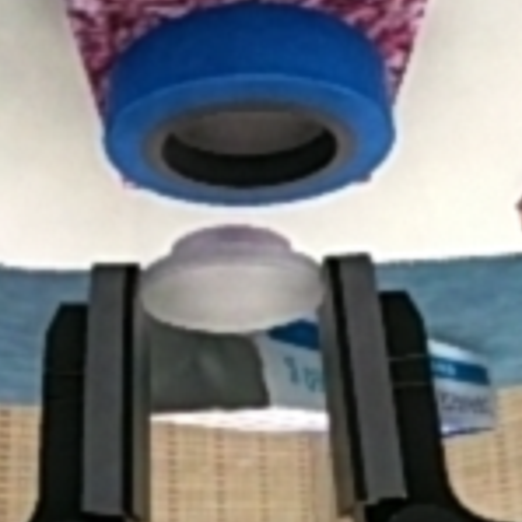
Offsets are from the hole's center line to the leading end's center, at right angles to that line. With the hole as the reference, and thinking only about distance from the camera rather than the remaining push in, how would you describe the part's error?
Closer to the camera than the target
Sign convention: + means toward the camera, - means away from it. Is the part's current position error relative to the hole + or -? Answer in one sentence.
The error is +.
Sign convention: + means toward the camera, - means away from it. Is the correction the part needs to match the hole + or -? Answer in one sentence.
The correction is -.
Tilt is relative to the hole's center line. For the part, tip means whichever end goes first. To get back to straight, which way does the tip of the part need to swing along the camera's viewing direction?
Toward the camera
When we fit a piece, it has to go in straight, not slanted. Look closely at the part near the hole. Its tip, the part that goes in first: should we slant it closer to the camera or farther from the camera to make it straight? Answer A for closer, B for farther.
A
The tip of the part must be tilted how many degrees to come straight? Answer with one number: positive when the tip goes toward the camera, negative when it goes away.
+6°
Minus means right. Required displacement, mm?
-3.5 mm
